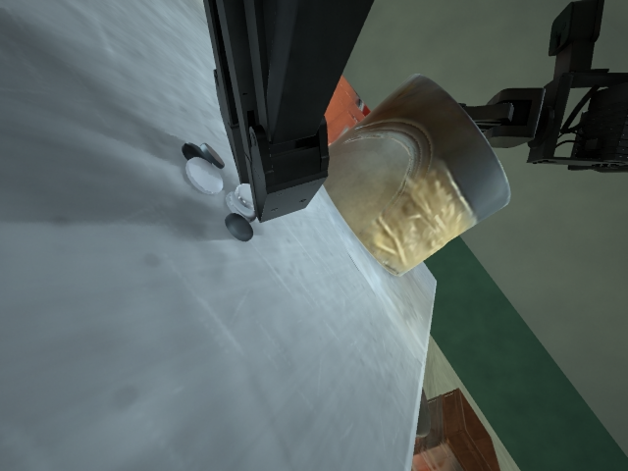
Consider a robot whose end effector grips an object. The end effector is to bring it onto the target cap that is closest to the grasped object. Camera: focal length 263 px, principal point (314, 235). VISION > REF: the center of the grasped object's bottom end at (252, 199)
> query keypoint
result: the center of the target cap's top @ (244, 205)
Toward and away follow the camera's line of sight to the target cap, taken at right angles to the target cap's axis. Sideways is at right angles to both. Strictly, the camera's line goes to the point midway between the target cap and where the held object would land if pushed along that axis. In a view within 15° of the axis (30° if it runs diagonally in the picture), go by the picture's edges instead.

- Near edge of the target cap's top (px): (237, 210)
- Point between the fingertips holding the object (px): (272, 192)
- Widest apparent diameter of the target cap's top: 37 px
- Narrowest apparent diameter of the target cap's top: 17 px
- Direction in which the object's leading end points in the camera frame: [-0.54, 0.65, 0.54]
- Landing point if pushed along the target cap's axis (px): (245, 205)
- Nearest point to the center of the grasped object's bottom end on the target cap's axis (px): (251, 198)

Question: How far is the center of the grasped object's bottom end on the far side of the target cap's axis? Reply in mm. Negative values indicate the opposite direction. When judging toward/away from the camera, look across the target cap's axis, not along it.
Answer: 0.7

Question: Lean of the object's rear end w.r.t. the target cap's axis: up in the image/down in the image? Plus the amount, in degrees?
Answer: 15° up

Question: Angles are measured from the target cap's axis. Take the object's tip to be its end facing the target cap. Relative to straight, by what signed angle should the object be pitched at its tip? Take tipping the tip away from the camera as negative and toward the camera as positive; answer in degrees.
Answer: +10°
